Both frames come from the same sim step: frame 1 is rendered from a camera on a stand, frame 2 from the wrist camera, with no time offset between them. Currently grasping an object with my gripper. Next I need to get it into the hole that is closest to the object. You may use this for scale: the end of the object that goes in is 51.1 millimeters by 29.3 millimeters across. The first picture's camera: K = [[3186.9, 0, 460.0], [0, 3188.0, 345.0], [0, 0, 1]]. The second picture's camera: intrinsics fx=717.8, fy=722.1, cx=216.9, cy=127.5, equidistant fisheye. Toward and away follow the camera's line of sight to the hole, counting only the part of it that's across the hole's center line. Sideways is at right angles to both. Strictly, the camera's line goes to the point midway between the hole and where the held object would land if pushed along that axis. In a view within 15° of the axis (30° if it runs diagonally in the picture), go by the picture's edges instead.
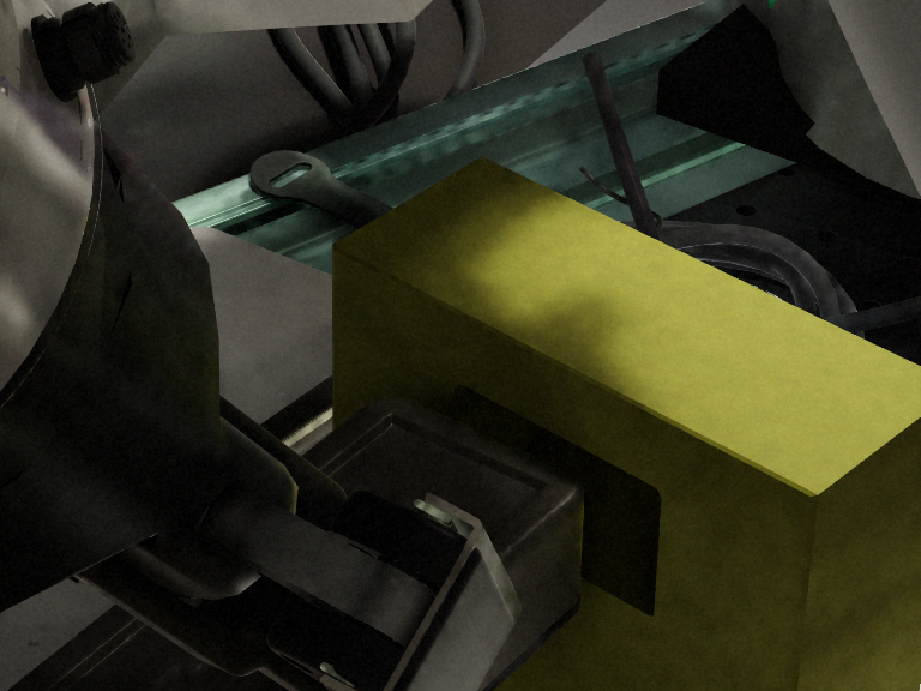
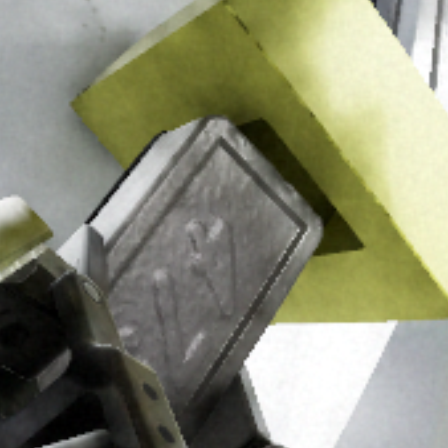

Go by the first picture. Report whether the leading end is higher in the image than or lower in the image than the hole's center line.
higher
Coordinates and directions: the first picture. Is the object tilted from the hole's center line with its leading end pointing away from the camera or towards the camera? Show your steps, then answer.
If it were straight, the object would be seen about 53° from end-on
It's seen about 51° from end-on
Its back end leans 53 - 51 = 2° towards the camera, so its leading end points away from the camera
Answer: away
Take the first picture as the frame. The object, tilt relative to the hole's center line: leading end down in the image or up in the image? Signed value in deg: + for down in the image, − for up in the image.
-5
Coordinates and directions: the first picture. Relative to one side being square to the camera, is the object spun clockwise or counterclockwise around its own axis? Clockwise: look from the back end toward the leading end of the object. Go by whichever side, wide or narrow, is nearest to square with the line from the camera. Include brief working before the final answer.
Across its leading end, its midline runs from (395, 446) to (584, 532)
Square to the camera, that would run from (412, 400) to (564, 576)
So it's rolled about 36° counterclockwise
Answer: counterclockwise
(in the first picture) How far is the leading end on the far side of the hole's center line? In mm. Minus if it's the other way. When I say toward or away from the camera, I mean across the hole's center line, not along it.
9.6
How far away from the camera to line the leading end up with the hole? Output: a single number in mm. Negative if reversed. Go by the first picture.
-9.6
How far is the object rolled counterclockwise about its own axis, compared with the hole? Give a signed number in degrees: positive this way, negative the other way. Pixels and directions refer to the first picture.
0
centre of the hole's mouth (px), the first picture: (551, 497)
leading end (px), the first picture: (488, 488)
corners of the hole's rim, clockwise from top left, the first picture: (450, 378), (662, 491), (653, 618), (447, 502)
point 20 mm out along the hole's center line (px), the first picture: (482, 545)
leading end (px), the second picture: (247, 171)
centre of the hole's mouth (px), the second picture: (284, 192)
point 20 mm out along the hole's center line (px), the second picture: (247, 240)
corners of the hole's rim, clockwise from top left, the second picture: (202, 137), (261, 113), (367, 249), (302, 258)
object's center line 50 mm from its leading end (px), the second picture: (152, 308)
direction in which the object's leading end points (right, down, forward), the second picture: [0.52, -0.69, 0.51]
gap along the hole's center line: 3.8 mm
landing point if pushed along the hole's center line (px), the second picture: (254, 163)
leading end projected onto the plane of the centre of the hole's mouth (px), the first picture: (501, 479)
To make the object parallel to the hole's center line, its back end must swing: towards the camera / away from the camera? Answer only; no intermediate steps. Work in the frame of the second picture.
towards
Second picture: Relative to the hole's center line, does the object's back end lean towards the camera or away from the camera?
away
